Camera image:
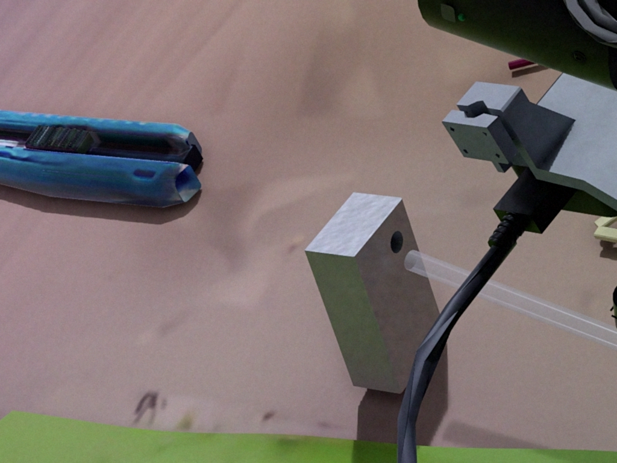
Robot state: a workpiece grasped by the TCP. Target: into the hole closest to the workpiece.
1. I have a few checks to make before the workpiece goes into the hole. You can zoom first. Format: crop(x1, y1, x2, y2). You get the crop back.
crop(370, 200, 480, 310)
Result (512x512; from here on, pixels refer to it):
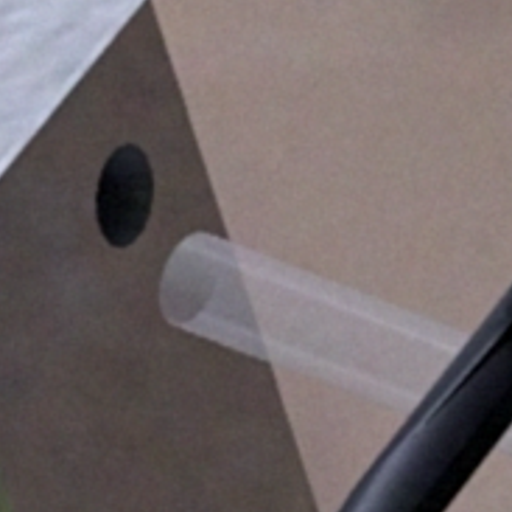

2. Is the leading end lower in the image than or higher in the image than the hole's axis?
Lower
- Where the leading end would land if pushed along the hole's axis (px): [101, 267]

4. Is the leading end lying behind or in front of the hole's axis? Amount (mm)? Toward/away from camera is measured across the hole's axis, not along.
In front, 2.0 mm

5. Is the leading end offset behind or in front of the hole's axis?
In front

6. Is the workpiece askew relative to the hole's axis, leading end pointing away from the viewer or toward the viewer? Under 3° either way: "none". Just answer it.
none

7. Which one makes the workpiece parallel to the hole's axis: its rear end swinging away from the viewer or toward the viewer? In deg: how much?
Away, 2°
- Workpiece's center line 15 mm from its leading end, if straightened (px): [355, 300]
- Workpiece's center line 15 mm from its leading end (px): [344, 338]
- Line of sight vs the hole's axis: 57°
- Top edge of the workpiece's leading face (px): [203, 232]
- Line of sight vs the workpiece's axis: 56°

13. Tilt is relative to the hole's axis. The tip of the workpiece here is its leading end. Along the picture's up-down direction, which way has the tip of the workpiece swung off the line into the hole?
Upward

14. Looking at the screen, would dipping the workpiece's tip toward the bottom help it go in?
Yes
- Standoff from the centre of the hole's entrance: 8.1 mm
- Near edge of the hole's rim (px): [95, 192]
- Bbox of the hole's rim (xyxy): [95, 142, 154, 248]
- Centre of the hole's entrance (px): [124, 195]
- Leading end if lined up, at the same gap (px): [212, 206]
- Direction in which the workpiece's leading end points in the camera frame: [-0.75, -0.29, 0.59]
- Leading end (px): [189, 278]
